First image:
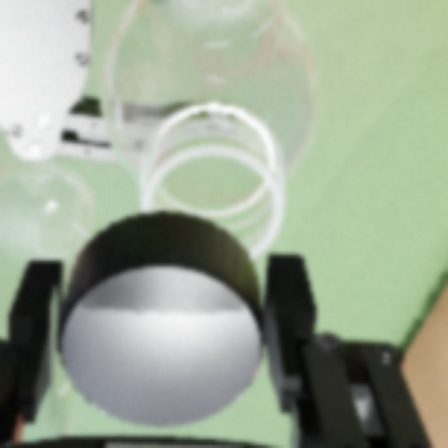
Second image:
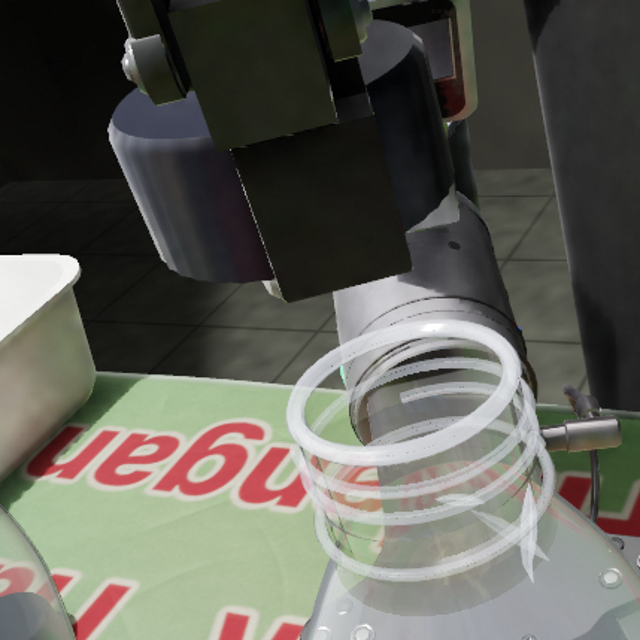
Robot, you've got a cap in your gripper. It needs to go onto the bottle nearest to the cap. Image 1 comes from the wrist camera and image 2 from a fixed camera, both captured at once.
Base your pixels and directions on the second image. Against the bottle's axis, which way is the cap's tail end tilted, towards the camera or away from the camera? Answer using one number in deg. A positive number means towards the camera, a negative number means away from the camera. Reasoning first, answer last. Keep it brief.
If it were straight, the cap would be seen about 69° from end-on
It's seen about 68° from end-on
Its tail end leans 69 - 68 = 1° towards the camera, so its leading end points away from the camera
=> 1
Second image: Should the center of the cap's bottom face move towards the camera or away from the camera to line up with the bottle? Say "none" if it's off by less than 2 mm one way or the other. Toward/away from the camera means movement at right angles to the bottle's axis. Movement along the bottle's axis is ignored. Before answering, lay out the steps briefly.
The second image: leading end at [307, 205], bottle at [400, 380]
The first image: leading end at [164, 293], bottle at [212, 212]
Let g be the gap along the axis, d the offset away from the second image's camera, and s the offset to the right in the second image
s ≈ -5.2 mm
In the second image it looks 25.7 mm out along the axis: 0.85 g + 0.53 d + 0.01 s = 25.7
In the first image it looks -10.5 mm across the axis (right is positive): -1.0 d + 0.02 s = -10.5
Solving: g = 23.8 mm, d = 10.4 mm
=> towards
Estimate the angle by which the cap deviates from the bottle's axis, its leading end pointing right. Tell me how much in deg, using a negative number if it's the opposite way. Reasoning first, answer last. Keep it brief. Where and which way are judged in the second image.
Leading end at [307, 205]
10 mm back along its center line: [283, 133]
If it were straight, that would be at [284, 133]
The difference has a component of 1.0 px left
At about 7.89 px/mm, that's 1.0 / 7.89 = 0.1 mm
Its tail end leans asin(0.1 / 10) = 1° that way, so its leading end points right
=> 1
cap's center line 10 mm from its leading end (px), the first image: [162, 324]
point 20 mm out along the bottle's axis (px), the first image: [213, 261]
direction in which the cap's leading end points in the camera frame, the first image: [-0.03, -0.37, 0.93]
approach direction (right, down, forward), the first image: [-0.02, -0.36, 0.93]
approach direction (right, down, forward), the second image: [0.19, 0.79, 0.58]
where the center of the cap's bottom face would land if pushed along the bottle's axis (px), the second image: [354, 354]
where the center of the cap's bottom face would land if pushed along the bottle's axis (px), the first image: [168, 231]
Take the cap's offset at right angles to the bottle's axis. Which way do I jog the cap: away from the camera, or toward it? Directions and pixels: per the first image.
toward
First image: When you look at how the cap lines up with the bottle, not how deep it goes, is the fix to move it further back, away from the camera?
No
